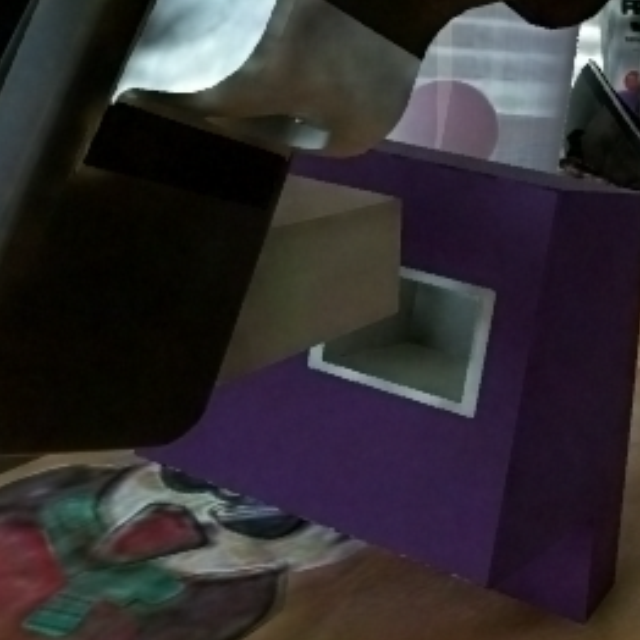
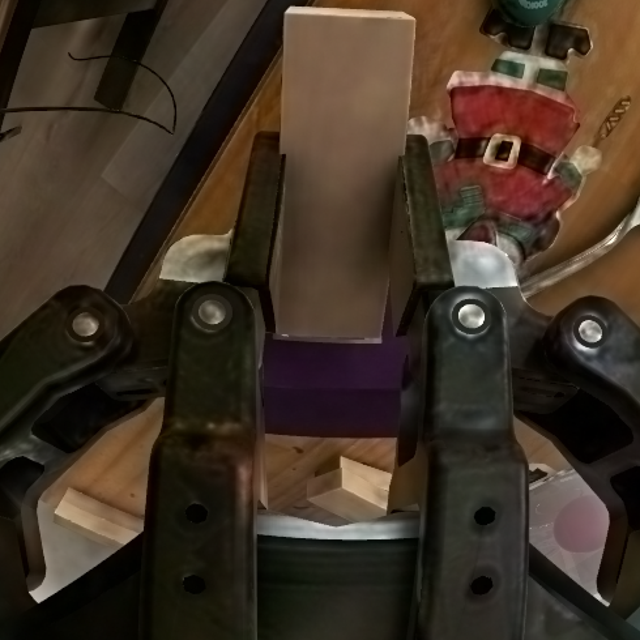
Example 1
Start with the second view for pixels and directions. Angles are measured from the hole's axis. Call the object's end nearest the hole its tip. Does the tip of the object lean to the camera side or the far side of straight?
It leans to the camera side, by 11°.
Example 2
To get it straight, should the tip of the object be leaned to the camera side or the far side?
Lean it 11° to the far side.
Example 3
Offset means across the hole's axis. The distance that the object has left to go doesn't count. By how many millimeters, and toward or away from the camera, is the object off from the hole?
14.6 mm toward the camera.
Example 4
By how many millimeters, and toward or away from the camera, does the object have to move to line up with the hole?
14.6 mm away from the camera.
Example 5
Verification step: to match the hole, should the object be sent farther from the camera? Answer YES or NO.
YES
